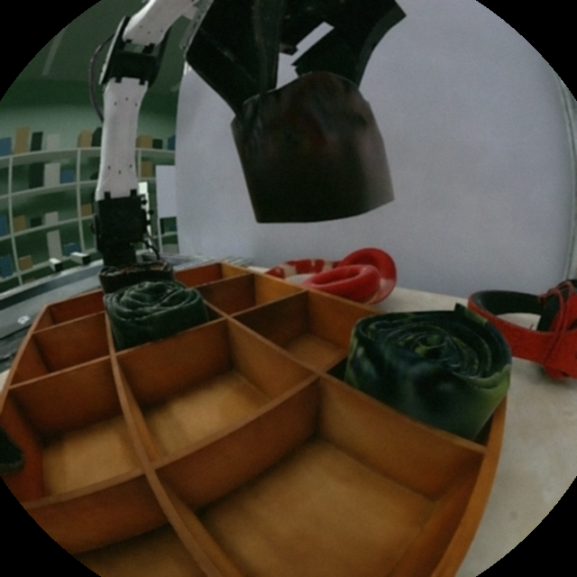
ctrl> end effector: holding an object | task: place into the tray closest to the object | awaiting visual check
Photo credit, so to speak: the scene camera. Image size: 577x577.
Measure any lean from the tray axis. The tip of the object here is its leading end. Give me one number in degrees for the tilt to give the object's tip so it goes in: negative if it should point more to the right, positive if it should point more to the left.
+10°

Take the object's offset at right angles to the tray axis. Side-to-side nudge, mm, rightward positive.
-6.5 mm

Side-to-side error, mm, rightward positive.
6.5 mm

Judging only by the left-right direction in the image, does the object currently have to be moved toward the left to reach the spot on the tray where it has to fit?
Yes

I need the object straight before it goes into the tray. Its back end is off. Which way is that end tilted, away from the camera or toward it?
Toward the camera.

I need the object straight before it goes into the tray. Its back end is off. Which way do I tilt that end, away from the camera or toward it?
Away from the camera.

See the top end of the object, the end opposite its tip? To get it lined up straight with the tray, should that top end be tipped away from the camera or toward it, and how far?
Away from the camera, 9 degrees.

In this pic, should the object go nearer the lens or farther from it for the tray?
Nearer

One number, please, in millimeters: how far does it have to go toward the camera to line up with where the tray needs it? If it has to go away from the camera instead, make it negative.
+8.5 mm
